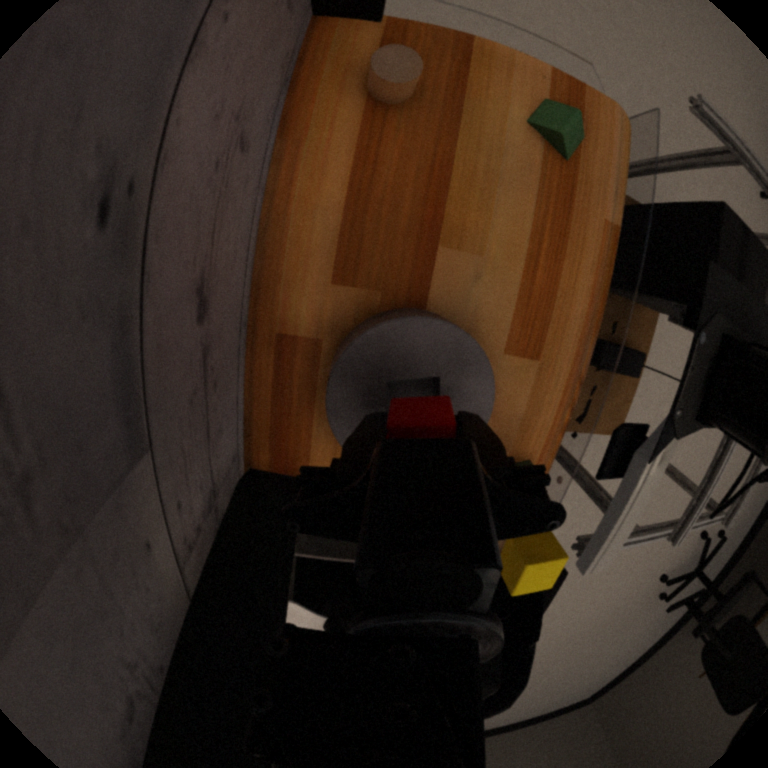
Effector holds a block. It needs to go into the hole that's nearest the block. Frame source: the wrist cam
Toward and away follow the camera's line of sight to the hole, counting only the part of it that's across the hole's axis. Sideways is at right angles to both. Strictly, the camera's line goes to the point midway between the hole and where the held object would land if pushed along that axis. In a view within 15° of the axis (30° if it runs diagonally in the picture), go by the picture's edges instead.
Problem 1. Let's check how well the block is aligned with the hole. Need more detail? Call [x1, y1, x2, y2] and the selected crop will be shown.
[350, 330, 480, 460]
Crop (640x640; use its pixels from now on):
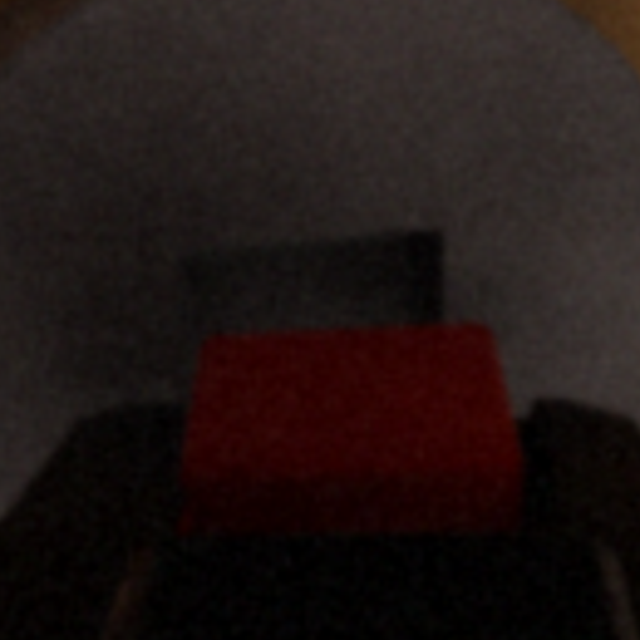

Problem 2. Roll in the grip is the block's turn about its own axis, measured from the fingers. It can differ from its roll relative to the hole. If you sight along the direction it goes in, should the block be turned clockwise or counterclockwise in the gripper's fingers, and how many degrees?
Clockwise, 3 degrees

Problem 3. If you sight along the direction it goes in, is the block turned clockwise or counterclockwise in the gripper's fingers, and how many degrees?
Counterclockwise, 3 degrees

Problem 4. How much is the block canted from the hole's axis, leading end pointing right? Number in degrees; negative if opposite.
11

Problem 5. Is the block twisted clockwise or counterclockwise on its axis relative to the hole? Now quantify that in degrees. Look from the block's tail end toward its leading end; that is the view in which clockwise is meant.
counterclockwise, 2 degrees

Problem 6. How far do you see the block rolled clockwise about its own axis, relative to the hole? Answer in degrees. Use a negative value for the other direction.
-2

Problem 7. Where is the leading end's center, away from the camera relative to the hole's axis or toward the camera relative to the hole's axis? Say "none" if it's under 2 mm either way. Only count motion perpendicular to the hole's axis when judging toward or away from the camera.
none
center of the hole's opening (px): (314, 362)
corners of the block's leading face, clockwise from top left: (199, 330), (491, 316), (492, 559), (222, 570)
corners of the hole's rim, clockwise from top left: (174, 253), (443, 228), (442, 463), (189, 490)
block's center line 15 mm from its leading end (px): (352, 526)
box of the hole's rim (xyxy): [174, 228, 443, 490]
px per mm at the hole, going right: 8.6
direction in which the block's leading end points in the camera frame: [0.09, -0.40, 0.91]
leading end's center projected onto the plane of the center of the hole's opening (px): (315, 365)
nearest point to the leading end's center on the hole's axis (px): (350, 446)
